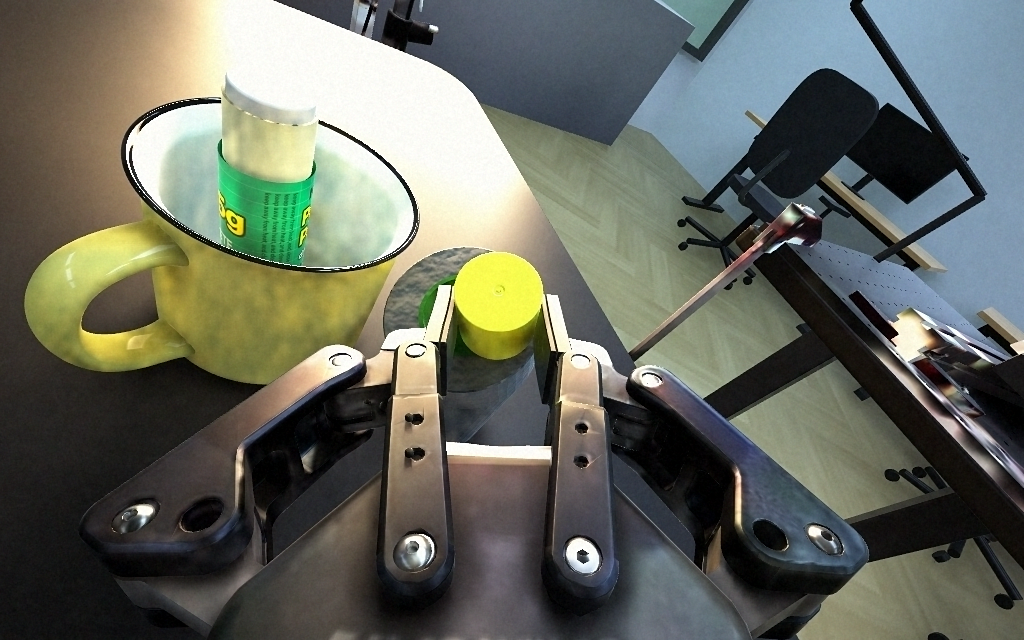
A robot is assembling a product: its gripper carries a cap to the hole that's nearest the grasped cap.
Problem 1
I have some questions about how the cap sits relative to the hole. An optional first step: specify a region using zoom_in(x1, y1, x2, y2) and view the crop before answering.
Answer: zoom_in(380, 210, 600, 430)
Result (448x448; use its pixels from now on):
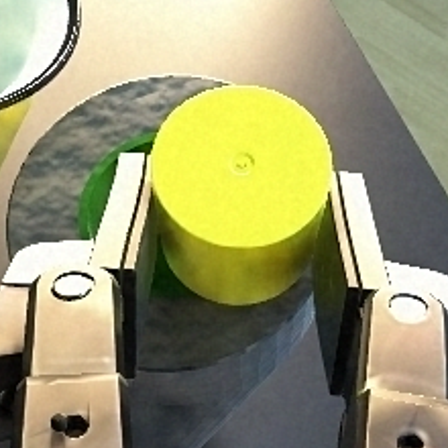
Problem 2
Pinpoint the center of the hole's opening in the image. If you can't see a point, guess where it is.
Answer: [170, 210]
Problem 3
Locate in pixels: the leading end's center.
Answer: [238, 230]
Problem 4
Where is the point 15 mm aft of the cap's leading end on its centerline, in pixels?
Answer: [240, 198]
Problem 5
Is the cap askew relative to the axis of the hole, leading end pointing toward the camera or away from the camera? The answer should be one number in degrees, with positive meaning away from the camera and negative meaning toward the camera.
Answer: 1
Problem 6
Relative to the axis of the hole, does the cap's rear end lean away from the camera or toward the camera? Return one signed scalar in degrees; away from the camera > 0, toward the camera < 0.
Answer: -1
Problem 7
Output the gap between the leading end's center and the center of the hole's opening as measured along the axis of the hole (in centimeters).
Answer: 0.5 cm
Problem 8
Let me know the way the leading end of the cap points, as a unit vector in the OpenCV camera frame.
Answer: [-0.05, 0.39, 0.92]
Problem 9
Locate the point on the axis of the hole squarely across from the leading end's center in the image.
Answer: [168, 199]
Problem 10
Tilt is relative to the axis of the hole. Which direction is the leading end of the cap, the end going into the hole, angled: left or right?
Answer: left
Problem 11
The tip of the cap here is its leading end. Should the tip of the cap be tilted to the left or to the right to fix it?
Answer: The tip should be tilted to the right.
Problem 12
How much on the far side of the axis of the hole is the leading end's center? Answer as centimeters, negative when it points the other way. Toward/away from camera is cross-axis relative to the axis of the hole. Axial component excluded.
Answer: -0.9
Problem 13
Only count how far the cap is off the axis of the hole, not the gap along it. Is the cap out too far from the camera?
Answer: No
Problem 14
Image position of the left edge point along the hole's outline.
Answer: [87, 221]
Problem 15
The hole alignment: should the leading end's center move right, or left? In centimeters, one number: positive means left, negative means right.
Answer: 1.3
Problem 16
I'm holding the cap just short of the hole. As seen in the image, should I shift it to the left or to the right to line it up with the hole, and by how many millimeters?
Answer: To the left, 13 mm
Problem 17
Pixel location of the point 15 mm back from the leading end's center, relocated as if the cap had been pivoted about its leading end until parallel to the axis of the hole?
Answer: [237, 197]
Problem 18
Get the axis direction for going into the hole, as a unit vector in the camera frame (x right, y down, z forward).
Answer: [-0.02, 0.41, 0.91]
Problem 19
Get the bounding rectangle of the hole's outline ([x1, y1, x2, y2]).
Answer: [87, 138, 253, 288]
